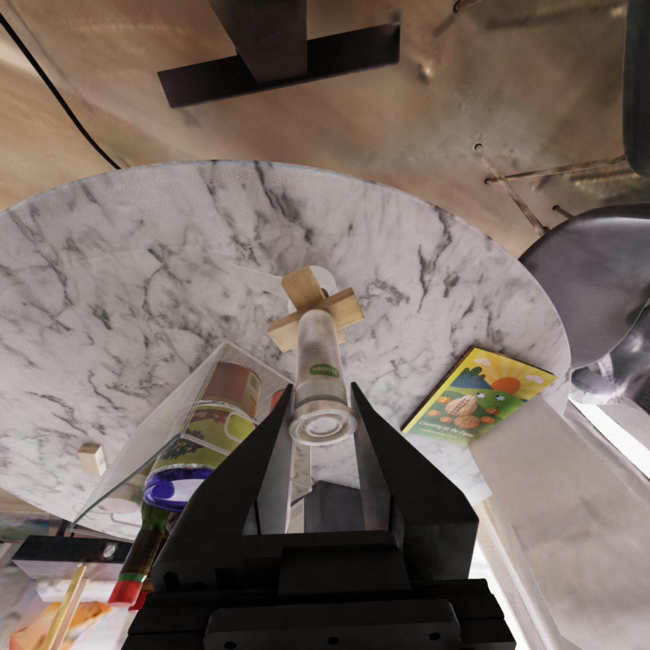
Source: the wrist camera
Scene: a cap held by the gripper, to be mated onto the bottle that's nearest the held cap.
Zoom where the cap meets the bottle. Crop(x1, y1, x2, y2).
crop(270, 380, 370, 480)
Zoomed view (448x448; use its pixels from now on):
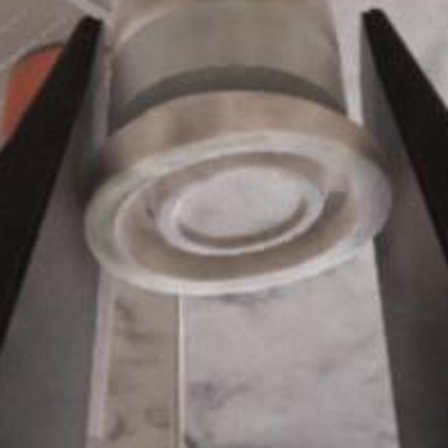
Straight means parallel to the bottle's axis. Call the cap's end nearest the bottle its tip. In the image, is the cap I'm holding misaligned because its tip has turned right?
Yes
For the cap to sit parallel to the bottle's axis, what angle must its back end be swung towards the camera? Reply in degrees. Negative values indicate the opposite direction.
3
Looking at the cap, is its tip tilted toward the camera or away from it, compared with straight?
toward
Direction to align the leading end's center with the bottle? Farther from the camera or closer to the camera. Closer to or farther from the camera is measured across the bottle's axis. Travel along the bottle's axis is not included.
Closer
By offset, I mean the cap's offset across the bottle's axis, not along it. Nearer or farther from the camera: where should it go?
nearer
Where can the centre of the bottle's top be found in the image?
x=229, y=146
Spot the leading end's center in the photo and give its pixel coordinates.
x=235, y=166
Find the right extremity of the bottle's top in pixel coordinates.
x=352, y=139
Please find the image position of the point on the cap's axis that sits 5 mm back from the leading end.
x=236, y=206
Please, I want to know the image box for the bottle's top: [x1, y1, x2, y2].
[105, 64, 351, 219]
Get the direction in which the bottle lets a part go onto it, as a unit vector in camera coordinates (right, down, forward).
[-0.05, -0.56, 0.83]
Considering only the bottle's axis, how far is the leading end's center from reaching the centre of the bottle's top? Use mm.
1 mm
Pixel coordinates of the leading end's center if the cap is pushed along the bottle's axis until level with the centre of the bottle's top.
x=234, y=158
